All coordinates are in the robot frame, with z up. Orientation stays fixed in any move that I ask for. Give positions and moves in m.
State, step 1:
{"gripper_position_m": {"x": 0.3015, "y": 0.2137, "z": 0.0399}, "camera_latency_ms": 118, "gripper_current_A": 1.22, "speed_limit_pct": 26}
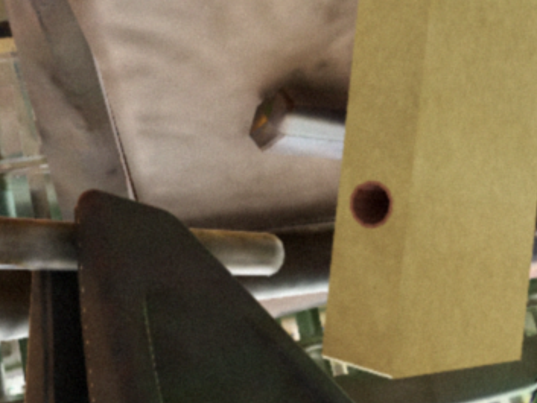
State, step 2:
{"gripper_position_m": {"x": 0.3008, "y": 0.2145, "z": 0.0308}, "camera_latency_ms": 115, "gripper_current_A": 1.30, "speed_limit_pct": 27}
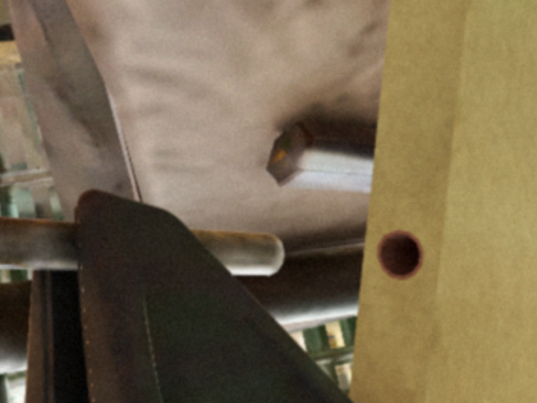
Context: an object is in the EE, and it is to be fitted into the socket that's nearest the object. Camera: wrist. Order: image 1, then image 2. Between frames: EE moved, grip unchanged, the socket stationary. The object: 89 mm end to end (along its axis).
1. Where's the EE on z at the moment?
0.0308 m
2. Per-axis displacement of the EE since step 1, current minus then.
{"x": -0.0007, "y": 0.0008, "z": -0.0091}
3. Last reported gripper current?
1.30 A
